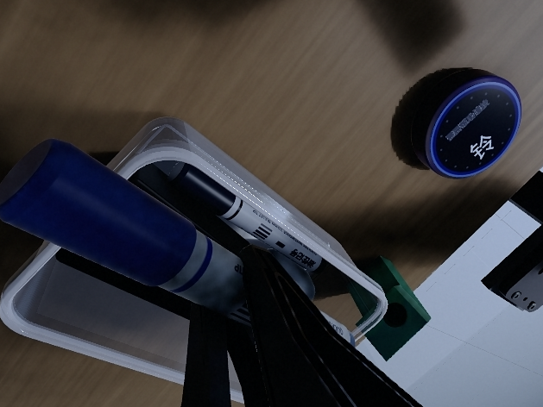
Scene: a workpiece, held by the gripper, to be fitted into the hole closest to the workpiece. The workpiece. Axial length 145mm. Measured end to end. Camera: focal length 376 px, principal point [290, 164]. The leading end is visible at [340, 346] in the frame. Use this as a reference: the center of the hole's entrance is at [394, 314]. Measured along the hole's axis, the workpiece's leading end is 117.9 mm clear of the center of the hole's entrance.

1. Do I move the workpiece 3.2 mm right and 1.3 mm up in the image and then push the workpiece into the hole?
Not yet. Tilt the workpiece's rear end 9° right and 21° down in the image, pivoting on its leading end. Then make that move, and push it straight in.
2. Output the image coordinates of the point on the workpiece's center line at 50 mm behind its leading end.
[280, 314]
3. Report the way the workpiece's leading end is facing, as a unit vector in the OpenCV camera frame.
[0.52, 0.55, 0.65]
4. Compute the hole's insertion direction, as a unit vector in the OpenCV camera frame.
[0.42, 0.24, 0.87]
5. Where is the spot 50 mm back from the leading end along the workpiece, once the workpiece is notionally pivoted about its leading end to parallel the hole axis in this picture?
[295, 374]
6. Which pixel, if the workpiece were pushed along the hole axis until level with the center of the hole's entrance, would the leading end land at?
[390, 316]
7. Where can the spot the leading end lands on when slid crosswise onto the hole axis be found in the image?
[347, 343]
